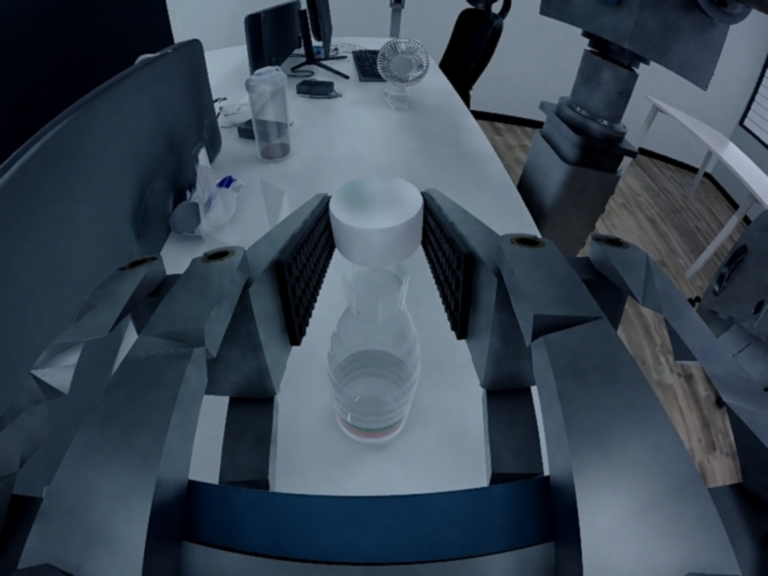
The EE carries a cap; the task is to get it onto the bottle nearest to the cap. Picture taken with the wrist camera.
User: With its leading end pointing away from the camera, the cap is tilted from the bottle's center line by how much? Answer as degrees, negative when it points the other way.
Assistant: -2
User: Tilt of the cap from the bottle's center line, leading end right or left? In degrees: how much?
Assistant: 5° right
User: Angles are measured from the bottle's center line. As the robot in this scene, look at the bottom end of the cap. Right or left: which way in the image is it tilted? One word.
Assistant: right
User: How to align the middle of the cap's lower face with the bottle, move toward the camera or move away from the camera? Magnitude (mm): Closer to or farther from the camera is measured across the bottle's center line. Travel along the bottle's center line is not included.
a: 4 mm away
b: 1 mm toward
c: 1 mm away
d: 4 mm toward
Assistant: d
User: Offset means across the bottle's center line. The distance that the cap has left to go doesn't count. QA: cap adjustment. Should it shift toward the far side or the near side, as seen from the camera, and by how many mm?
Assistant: Near side, 4 mm
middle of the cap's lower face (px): (378, 238)
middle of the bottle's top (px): (376, 274)
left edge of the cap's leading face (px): (335, 239)
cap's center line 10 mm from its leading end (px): (376, 218)
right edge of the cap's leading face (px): (421, 238)
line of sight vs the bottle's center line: 41°
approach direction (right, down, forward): [-0.05, 0.62, 0.78]
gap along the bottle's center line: 16 mm
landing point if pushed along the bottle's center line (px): (376, 266)
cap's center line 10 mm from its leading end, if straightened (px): (379, 218)
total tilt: 5°
